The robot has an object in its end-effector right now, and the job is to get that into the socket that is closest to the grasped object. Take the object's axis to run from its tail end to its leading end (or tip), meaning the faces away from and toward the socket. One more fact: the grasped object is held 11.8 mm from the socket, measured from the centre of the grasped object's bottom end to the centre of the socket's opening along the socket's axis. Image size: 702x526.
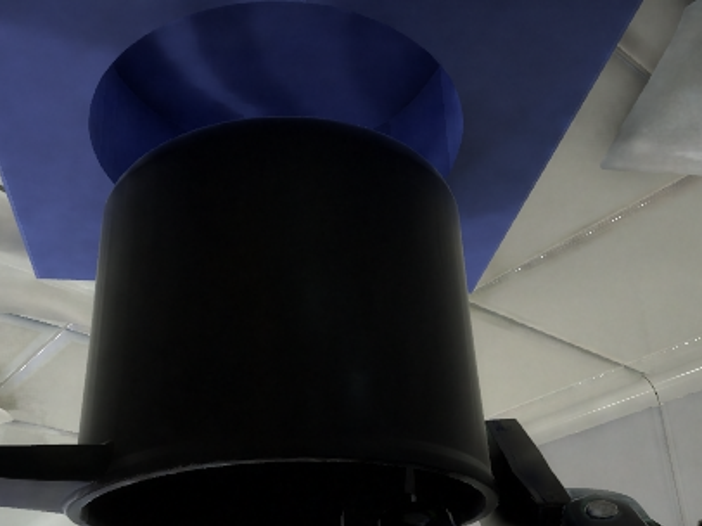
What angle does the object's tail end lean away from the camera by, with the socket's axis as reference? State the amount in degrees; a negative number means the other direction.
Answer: +1.8
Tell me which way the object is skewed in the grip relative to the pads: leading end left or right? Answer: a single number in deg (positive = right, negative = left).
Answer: -1.2
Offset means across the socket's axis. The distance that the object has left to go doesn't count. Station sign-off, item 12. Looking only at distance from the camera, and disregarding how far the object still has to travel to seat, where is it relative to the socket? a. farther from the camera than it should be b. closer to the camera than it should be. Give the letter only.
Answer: a
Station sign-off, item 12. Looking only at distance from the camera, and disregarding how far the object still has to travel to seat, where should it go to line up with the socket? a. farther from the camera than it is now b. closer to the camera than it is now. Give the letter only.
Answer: b
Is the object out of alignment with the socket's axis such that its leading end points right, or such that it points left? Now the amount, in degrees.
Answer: left, 0.7°
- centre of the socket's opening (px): (278, 149)
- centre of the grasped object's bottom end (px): (280, 217)
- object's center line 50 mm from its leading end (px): (288, 453)
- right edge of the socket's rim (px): (461, 148)
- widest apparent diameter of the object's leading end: 336 px
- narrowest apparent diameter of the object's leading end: 183 px
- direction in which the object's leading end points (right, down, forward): [-0.05, -0.94, 0.33]
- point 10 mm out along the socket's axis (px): (279, 190)
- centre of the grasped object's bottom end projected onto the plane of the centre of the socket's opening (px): (279, 169)
